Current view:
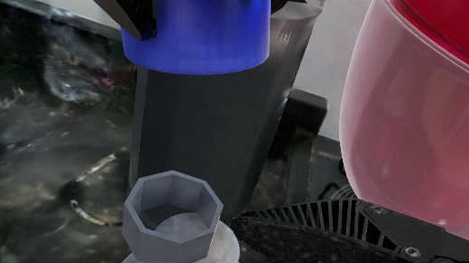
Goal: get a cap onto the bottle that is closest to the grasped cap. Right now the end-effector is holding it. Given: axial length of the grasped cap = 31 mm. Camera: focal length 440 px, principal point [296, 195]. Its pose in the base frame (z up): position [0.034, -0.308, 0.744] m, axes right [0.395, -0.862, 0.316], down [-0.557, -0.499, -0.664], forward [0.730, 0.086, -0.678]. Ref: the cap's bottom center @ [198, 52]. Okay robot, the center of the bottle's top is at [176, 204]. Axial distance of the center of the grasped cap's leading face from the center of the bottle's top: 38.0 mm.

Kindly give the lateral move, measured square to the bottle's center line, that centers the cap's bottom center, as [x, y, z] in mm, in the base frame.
[-8.1, -6.0, 0.0]
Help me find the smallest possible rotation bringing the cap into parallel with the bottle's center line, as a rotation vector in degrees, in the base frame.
[18, -5, 0]
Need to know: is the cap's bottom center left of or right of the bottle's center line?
Left
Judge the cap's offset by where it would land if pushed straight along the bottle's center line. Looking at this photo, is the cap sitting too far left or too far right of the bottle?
It's sitting too far left.
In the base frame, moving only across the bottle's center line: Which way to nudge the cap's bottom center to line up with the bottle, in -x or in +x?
-x
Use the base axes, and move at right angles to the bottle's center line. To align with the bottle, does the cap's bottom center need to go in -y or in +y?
-y
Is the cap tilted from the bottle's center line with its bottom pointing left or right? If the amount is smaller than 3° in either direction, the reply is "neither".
Right
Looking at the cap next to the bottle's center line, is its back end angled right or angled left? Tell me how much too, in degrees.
Left, 14°
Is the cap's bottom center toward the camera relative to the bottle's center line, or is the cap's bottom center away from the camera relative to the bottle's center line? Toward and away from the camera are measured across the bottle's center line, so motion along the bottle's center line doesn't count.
Away
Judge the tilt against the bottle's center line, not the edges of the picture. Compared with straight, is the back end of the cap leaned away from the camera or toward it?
Away from the camera
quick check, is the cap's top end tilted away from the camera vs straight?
yes
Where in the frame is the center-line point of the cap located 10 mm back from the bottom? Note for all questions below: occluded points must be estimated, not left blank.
[195, 2]
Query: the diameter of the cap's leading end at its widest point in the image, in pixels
145 px
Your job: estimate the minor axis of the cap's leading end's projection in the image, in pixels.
42 px
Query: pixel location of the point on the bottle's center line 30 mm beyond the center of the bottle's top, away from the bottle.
[194, 111]
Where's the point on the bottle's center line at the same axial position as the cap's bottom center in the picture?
[201, 79]
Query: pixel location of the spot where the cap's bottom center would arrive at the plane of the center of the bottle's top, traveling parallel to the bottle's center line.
[175, 176]
